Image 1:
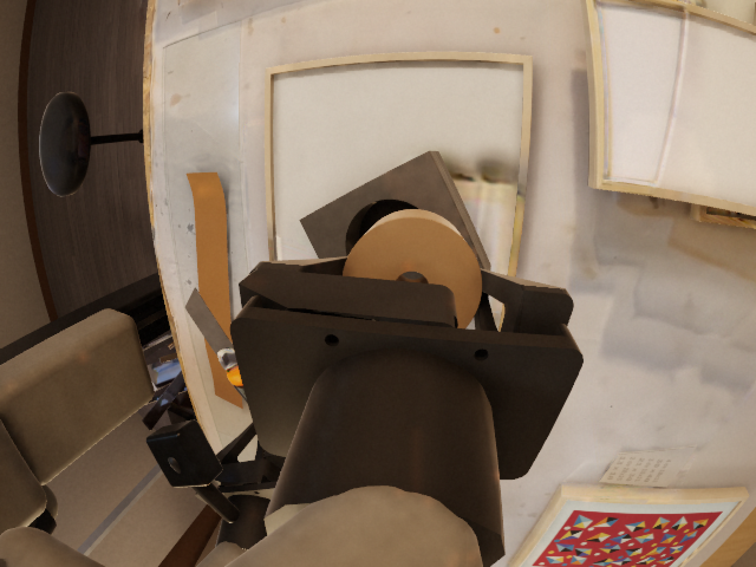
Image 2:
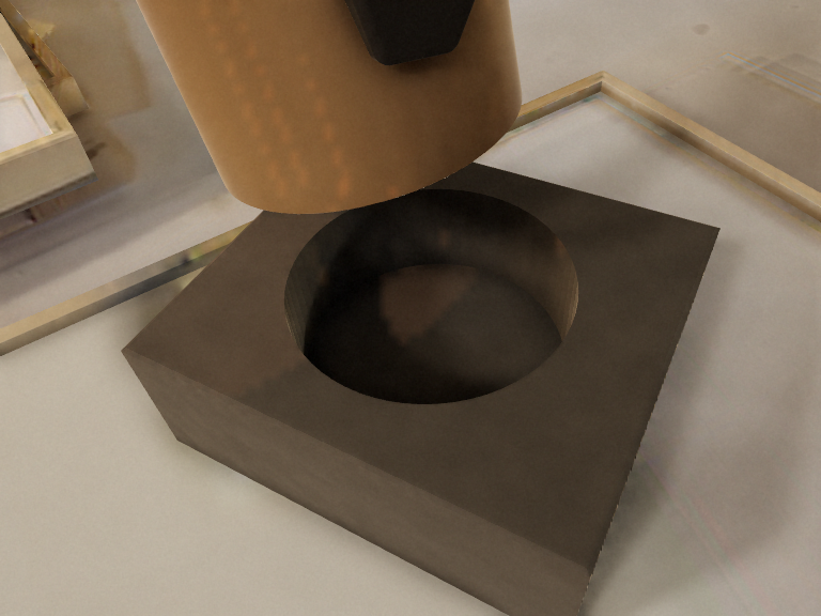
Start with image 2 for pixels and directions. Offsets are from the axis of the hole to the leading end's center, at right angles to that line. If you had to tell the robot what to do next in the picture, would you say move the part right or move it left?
I'd say move it right.

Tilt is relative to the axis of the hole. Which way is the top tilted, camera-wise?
Away from the camera.

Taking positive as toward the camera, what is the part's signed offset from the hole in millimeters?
-20 mm

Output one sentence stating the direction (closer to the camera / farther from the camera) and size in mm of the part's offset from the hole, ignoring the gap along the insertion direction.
The part is 20 mm farther from the camera.

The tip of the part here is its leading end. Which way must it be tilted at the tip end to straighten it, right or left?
left
